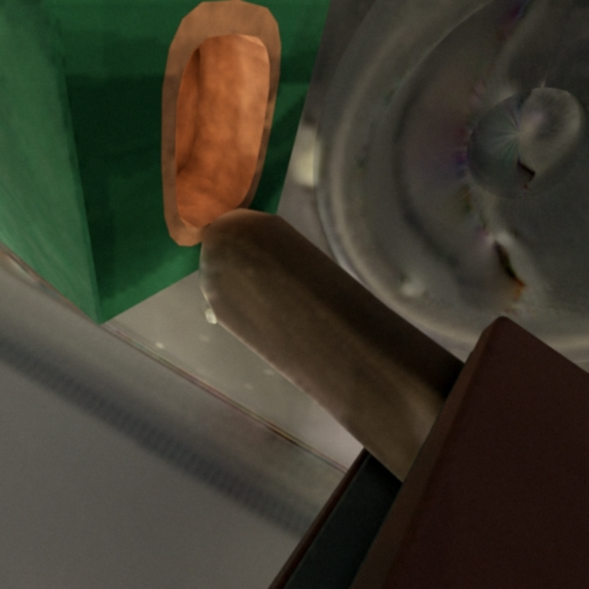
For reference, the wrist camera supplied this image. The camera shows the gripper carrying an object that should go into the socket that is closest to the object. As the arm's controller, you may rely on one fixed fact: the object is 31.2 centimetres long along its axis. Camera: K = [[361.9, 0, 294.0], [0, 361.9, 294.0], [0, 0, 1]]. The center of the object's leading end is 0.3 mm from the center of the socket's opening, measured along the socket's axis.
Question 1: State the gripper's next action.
Tilt the object's back end 4.9° up in the image, pivoting on its leading end. Move the object 15.4 mm up in the image and 13.8 mm closer to the camera. Then guide it straight in.

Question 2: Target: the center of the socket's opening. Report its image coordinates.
(223, 143)

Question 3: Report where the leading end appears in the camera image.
(218, 247)

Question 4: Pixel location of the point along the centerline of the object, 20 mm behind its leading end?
(295, 311)

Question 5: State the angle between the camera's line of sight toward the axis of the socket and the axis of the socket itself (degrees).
53.7

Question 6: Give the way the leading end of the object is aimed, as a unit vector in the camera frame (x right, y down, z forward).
[-0.75, -0.61, 0.26]

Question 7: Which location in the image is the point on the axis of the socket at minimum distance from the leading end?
(225, 144)

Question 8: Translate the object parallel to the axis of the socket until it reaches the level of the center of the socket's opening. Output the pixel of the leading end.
(217, 246)
